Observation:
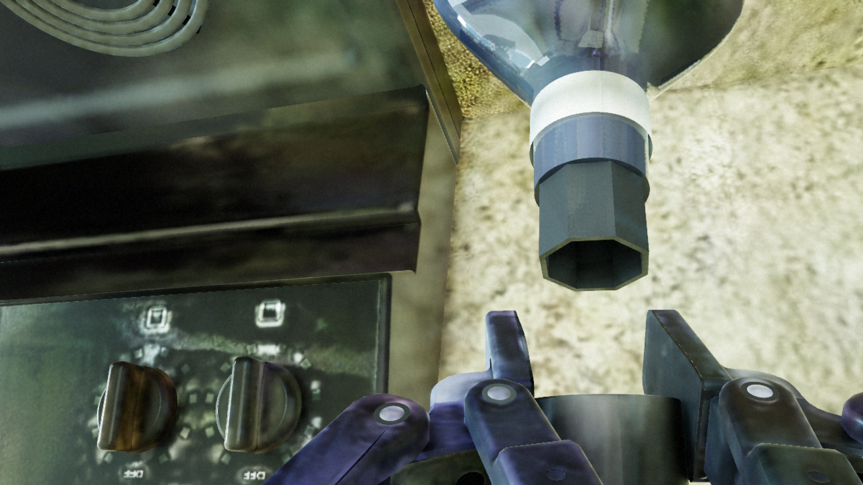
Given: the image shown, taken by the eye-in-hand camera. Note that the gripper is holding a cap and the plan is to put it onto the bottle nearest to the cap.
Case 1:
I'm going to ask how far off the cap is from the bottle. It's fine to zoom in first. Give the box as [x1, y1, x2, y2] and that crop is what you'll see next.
[340, 75, 750, 485]
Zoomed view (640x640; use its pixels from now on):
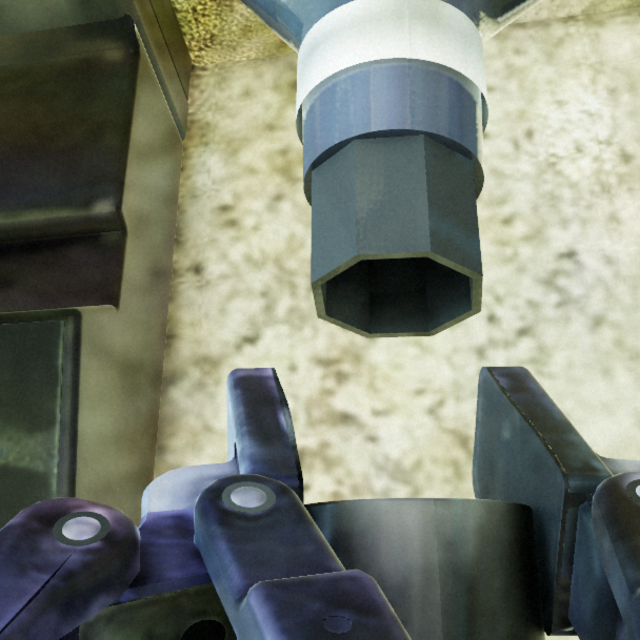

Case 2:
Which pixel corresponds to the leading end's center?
(405, 510)

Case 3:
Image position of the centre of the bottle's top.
(396, 297)

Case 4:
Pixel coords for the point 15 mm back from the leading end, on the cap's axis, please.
(412, 628)

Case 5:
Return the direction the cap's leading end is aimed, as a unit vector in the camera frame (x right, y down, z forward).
[0.01, -0.95, 0.31]

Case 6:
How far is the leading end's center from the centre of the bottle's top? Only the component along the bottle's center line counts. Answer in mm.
34.9 mm

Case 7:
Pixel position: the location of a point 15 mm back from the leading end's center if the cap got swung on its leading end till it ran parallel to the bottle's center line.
(410, 624)

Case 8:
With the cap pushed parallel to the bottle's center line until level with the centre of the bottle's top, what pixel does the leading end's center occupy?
(396, 286)

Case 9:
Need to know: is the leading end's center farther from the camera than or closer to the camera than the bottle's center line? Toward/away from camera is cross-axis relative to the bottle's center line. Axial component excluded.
Closer

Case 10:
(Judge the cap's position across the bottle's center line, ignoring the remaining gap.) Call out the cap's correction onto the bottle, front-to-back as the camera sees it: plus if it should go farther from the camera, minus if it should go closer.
+3.3 mm

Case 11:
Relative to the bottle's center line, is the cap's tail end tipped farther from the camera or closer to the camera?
Farther

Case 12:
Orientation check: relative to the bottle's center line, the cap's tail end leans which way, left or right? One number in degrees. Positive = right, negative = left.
1

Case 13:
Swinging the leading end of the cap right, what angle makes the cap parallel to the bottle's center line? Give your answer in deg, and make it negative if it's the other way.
1
